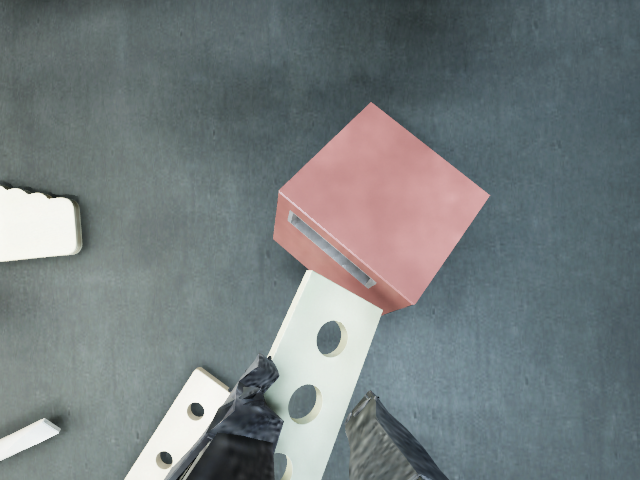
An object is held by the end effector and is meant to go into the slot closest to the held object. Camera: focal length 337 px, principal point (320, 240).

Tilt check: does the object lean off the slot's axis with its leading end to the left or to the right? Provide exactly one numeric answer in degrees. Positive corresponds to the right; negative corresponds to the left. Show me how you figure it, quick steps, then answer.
Leading end at (346, 290)
50 mm back along its center line: (280, 451)
If it were straight, that would be at (236, 427)
The difference has a component of 51.5 px to the right
At about 3.67 px/mm, that's 51.5 / 3.67 = 14.0 mm
Its tail end leans asin(14.0 / 50) = 16° that way, so its leading end points to the left
Answer: -16

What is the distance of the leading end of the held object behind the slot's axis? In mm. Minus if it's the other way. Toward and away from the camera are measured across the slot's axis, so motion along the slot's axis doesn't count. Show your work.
Leading end at (346, 290), slot at (329, 250)
Gap along the axis ≈ 8.5 mm
Pushed straight in, it lands at (361, 271)
Its miss has a component of 4.0 px toward the viewer
Scale that way ≈ 1.06 px/mm
Offset = 4.0 / 1.06 = 3.8 mm
Answer: -3.8

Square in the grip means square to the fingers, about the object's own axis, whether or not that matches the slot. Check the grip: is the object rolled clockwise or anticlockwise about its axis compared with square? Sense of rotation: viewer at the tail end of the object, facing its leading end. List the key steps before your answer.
Across its leading end, its midline runs from (309, 269) to (379, 308)
Square in the fingers, that would run from (308, 269) to (381, 309)
So it's rolled about 3° clockwise
Answer: Clockwise

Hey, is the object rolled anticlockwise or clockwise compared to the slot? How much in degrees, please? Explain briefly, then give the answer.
Across its leading end, its midline runs from (309, 269) to (379, 308)
Matched to the slot, that would run from (304, 271) to (388, 309)
So it's rolled about 23° clockwise
Answer: 23° clockwise

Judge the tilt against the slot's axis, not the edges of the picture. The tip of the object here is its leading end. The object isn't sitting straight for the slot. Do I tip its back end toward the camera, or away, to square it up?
Toward

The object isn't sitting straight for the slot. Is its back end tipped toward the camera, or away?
Away
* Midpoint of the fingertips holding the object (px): (311, 386)
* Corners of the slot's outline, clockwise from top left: (293, 212), (373, 280), (365, 285), (290, 222)
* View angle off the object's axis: 80°
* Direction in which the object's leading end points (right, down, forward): [0.40, -0.88, 0.27]
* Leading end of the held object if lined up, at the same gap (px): (314, 267)
